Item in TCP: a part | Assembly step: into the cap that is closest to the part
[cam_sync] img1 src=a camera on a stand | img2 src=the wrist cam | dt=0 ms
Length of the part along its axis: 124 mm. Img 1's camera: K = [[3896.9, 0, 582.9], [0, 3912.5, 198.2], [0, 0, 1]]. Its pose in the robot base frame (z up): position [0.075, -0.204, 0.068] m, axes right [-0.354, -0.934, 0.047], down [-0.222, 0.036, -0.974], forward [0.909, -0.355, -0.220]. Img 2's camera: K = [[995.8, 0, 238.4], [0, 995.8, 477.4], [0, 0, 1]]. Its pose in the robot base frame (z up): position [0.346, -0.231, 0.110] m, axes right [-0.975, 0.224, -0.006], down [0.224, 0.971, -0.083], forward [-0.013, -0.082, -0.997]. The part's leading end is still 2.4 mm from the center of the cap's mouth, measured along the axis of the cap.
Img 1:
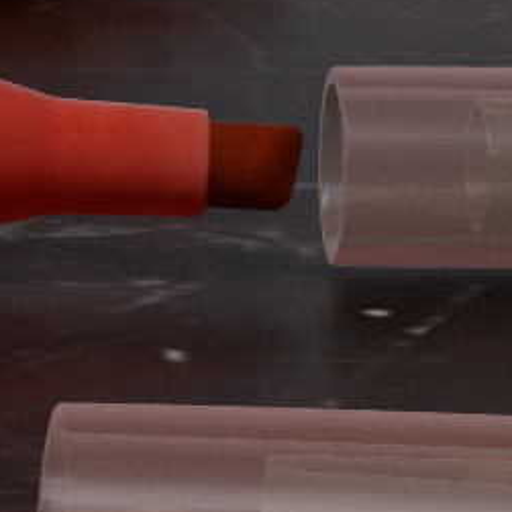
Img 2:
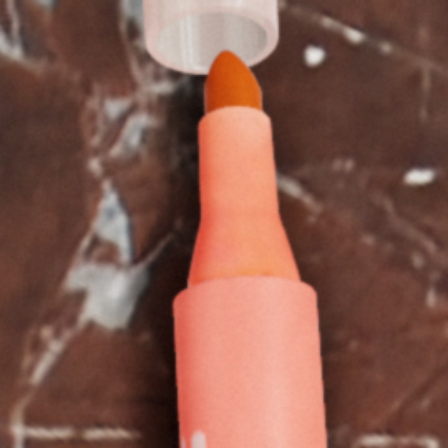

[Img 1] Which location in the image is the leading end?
(301, 168)

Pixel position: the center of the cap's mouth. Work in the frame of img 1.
(331, 166)

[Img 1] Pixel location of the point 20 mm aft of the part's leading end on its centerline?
(19, 153)

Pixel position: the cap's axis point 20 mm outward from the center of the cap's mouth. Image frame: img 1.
(50, 165)

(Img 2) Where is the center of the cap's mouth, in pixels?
(212, 42)

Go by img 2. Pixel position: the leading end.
(230, 61)

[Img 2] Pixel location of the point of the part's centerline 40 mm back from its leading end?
(252, 429)

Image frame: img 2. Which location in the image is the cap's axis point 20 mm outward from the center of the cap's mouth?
(222, 224)

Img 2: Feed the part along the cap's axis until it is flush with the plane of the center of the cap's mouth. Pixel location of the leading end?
(229, 40)

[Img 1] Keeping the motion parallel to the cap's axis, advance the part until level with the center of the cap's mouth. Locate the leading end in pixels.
(334, 168)

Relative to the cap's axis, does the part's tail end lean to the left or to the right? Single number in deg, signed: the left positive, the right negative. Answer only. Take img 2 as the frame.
0

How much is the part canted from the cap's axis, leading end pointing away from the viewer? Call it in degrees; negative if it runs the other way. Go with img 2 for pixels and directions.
3

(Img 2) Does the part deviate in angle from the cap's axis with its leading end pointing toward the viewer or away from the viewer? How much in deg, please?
away, 3°
